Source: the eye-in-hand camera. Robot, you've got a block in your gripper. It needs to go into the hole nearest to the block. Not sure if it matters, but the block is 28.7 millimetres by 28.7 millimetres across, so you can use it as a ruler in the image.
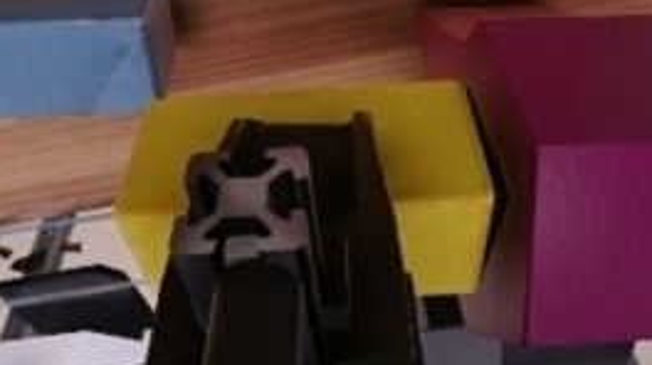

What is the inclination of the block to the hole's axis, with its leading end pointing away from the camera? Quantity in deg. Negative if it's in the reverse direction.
-6
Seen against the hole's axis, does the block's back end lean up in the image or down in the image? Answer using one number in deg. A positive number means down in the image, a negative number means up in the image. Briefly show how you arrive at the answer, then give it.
Leading end at (471, 184)
50 mm back along its center line: (204, 198)
If it were straight, that would be at (198, 195)
The difference has a component of 3.6 px down in the image
At about 5.44 px/mm, that's 3.6 / 5.44 = 0.7 mm
Its back end leans asin(0.7 / 50) = 1° that way, so its leading end points up in the image
=> 1
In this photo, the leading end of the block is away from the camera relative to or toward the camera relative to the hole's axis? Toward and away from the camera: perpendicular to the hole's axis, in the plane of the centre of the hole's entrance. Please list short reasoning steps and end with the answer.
Leading end at (471, 184), hole at (471, 185)
Gap along the axis ≈ 3.7 mm
Pushed straight in, it lands at (491, 184)
Its miss has a component of 20.1 px toward the camera
Scale that way ≈ 1.63 px/mm
Offset = 20.1 / 1.63 = 12.3 mm
=> Toward
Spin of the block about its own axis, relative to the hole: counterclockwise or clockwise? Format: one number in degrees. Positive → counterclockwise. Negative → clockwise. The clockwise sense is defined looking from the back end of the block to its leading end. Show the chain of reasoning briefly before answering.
Across its leading end, its midline runs from (458, 130) to (488, 251)
Matched to the hole, that would run from (458, 130) to (488, 251)
So it's rolled about 0°
=> 0
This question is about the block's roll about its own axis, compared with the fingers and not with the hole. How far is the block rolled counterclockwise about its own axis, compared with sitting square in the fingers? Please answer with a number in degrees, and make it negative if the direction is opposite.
-2
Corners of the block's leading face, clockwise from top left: (464, 75), (498, 197), (479, 295), (453, 176)
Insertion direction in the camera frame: [1.00, -0.03, 0.03]
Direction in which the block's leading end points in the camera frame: [1.00, -0.06, -0.08]
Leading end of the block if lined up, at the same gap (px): (453, 186)
